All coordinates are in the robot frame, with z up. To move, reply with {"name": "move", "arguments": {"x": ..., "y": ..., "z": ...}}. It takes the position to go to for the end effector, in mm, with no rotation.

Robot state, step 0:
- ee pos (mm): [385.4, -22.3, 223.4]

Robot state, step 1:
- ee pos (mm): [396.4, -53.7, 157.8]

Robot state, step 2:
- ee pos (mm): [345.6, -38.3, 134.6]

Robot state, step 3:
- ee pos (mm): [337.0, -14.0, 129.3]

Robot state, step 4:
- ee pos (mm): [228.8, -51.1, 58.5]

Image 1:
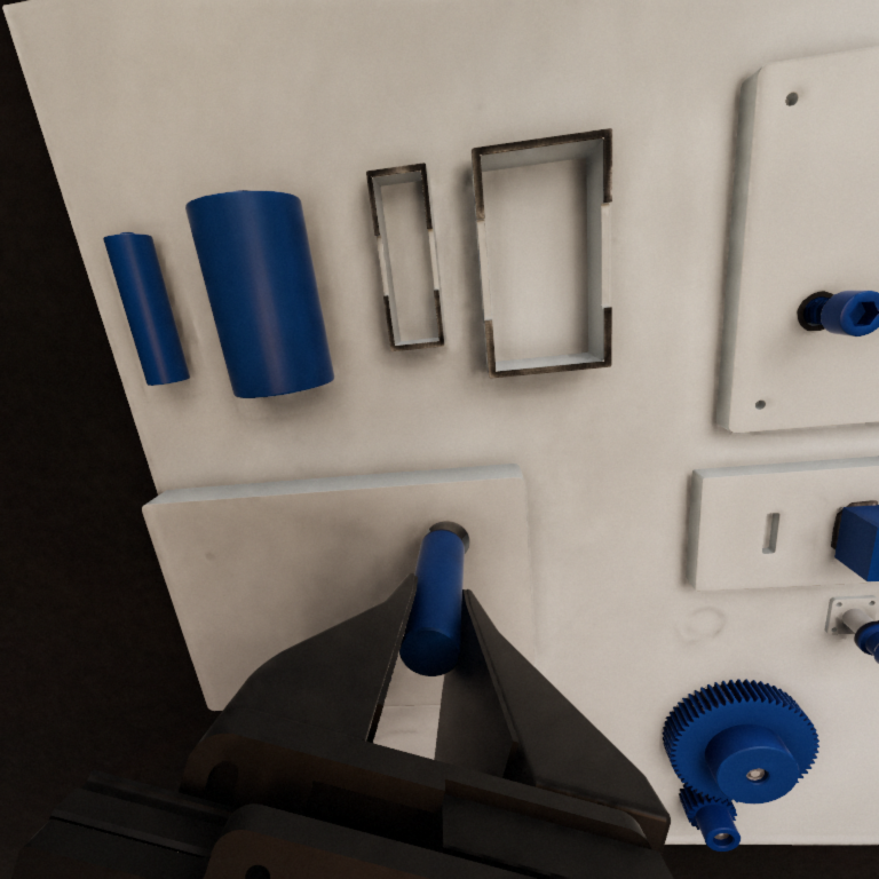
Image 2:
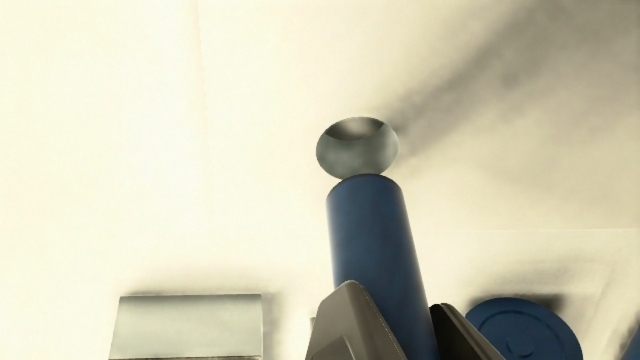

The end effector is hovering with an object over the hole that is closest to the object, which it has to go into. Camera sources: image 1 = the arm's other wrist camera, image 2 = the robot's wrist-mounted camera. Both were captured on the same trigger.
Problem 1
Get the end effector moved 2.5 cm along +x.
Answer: {"name": "move", "arguments": {"x": 253.8, "y": -51.1, "z": 58.5}}
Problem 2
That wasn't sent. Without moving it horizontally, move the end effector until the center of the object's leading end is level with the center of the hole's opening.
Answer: {"name": "move", "arguments": {"x": 228.8, "y": -51.1, "z": 47.2}}
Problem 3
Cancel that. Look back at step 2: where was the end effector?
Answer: [345.6, -38.3, 134.6]
